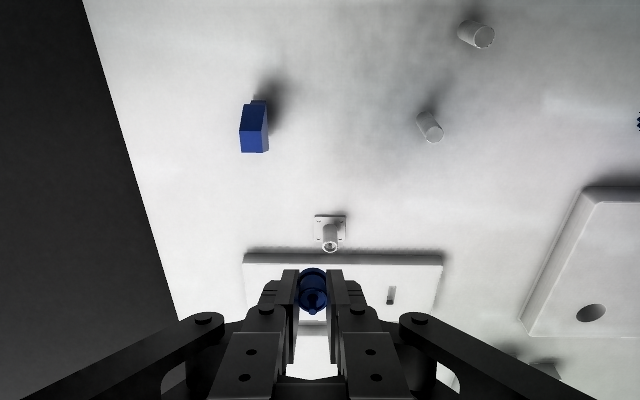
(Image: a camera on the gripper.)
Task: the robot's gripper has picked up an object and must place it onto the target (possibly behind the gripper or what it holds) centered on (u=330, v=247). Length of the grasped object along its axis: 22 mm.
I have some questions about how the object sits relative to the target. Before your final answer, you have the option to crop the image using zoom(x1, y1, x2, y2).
zoom(240, 200, 380, 340)
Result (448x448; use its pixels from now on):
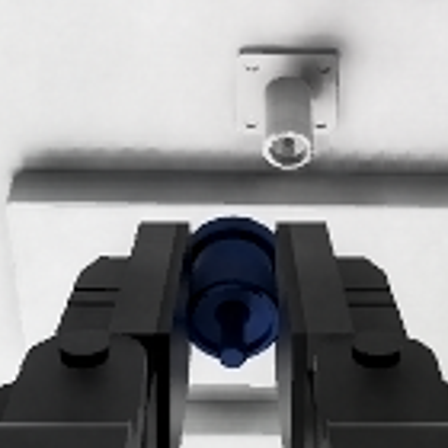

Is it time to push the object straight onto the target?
No. Swing the object's back end 10° away from the camera, pivoting on its leading end. Shift the object 9 mm right and 3 mm away from the camera. Then slide it straight on.

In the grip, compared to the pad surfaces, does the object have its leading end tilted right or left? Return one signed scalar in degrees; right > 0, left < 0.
0
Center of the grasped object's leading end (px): x=233, y=256
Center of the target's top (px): x=288, y=151
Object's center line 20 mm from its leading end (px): x=232, y=350
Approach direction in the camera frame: [0.00, -0.54, 0.84]
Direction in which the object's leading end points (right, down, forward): [-0.02, -0.39, 0.92]
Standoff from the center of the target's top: 27 mm
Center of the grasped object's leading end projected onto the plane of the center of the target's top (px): x=236, y=135
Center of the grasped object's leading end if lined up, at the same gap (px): x=293, y=272
